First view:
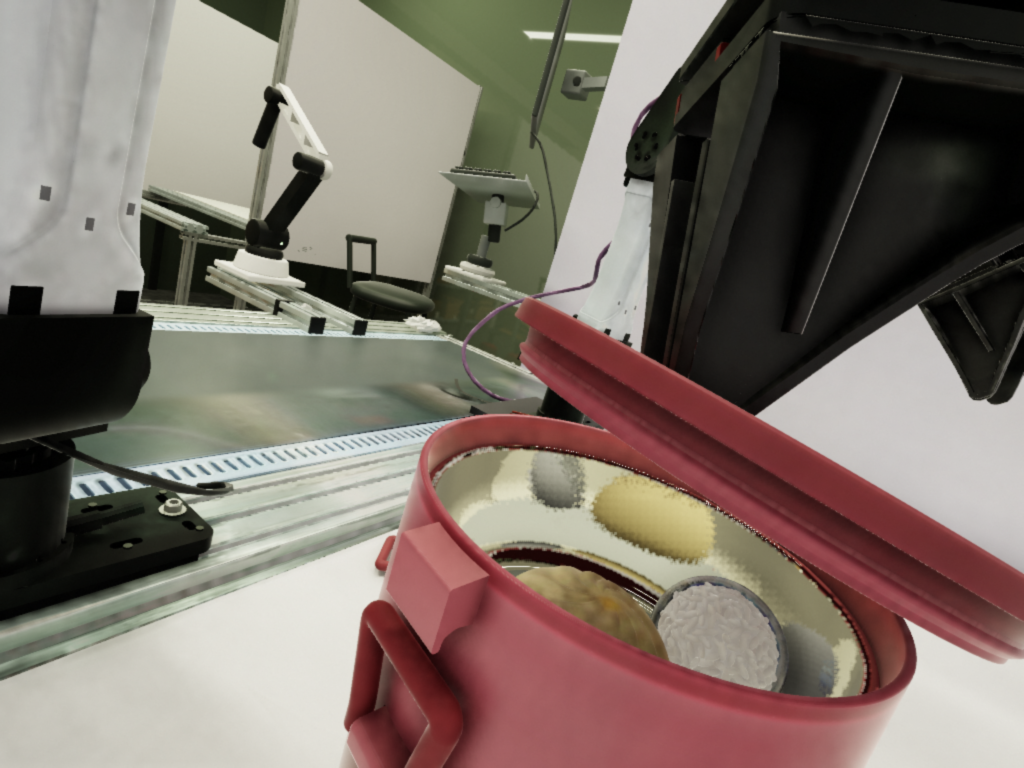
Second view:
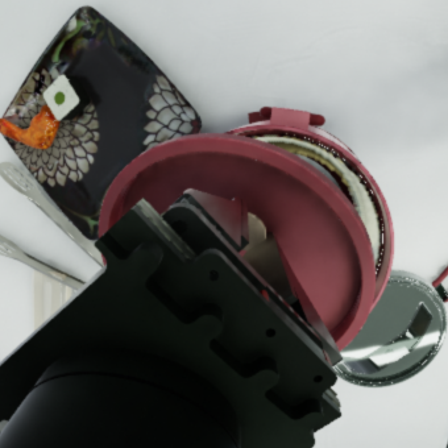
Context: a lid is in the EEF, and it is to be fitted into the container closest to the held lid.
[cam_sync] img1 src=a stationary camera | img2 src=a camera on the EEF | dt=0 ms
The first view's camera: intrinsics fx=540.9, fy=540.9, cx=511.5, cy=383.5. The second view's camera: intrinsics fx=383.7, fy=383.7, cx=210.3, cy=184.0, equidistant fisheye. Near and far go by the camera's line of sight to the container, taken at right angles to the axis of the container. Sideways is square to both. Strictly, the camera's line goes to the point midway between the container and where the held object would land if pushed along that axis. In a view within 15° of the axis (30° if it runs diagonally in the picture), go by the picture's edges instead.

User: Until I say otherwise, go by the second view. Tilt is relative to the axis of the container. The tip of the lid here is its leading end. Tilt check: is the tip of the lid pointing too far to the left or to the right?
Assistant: right

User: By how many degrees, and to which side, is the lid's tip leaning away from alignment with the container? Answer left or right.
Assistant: 1.8 degrees, right

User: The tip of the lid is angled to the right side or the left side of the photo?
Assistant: It is angled to the right side.

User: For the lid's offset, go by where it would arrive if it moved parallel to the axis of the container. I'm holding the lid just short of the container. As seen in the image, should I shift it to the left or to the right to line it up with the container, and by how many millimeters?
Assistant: To the right, 16.0 mm

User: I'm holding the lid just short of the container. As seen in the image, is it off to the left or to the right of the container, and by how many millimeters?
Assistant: To the left, 16.0 mm

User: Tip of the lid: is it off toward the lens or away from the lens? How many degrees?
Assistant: Toward the lens, 14.8°

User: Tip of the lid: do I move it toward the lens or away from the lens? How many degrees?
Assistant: Away from the lens, 14.8°

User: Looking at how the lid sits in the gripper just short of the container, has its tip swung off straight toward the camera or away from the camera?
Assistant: Its tip has swung 14.8° toward the camera.
